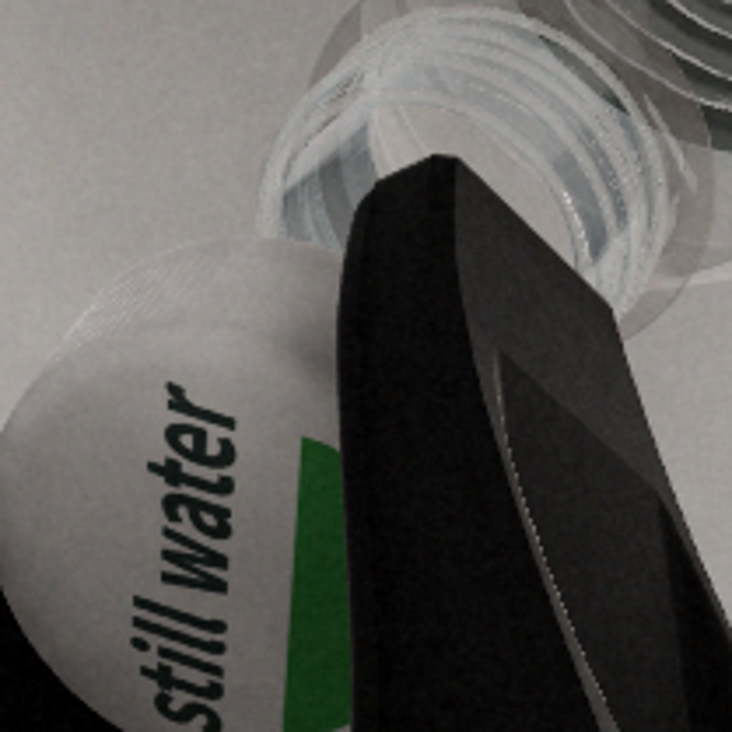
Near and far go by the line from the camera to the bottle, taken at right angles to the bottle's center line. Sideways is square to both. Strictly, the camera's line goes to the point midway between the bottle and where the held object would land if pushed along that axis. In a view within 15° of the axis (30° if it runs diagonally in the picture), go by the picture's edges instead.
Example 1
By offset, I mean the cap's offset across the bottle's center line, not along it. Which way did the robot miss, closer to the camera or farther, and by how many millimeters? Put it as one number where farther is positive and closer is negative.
+4.0 mm
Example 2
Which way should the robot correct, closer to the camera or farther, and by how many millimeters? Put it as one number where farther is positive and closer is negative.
-4.0 mm
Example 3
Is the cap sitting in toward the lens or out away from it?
out
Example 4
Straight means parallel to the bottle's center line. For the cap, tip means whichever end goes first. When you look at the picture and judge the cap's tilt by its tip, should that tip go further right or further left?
The tip should go further right.
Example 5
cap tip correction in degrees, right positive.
6
